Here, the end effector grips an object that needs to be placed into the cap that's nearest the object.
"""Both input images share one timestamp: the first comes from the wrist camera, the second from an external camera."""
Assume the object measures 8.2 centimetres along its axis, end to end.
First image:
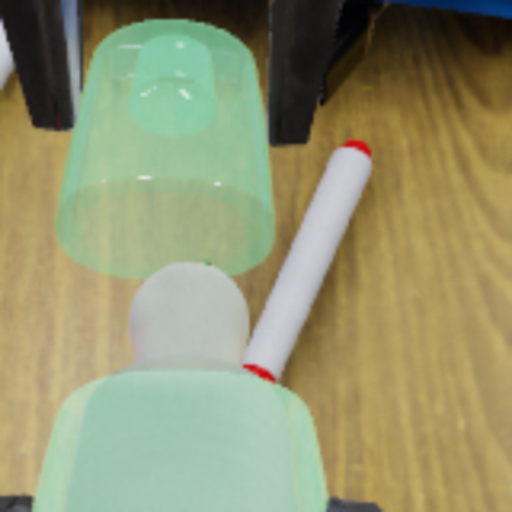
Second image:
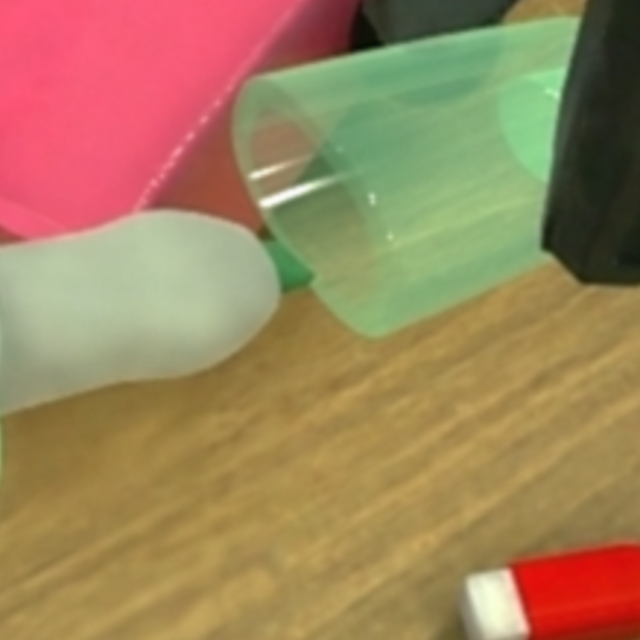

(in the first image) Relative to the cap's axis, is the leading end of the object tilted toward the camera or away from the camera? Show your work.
If it were straight, the object would be seen about 39° from end-on
It's seen about 29° from end-on
Its tail end leans 39 - 29 = 10° toward the camera, so its leading end points away from the camera
So: Away
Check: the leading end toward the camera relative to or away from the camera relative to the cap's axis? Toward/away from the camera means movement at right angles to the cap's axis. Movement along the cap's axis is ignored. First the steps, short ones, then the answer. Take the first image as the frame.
The first image: leading end at (192, 263), cap at (165, 231)
The second image: leading end at (302, 262), cap at (309, 204)
Let g be the gap along the axis, d the offset away from the first image's camera, and s the offset to the right in the first image
s ≈ 3.2 mm
In the first image it looks 3.4 mm out along the axis: 0.62 g + 0.78 d - 0.01 s = 3.4
In the second image it looks 2.0 mm out along the axis: 0.87 g + 0.42 d - 0.26 s = 2.0
Solving: g = 1.8 mm, d = 2.9 mm
So: Away
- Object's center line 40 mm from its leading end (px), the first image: (183, 472)
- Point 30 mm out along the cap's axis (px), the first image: (154, 417)
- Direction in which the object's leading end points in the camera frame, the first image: [-0.04, -0.57, 0.82]
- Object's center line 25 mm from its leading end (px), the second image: (29, 321)
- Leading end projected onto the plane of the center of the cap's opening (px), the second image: (321, 255)
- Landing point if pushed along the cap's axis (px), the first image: (192, 253)
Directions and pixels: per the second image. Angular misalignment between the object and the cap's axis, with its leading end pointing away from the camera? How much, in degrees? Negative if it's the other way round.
9
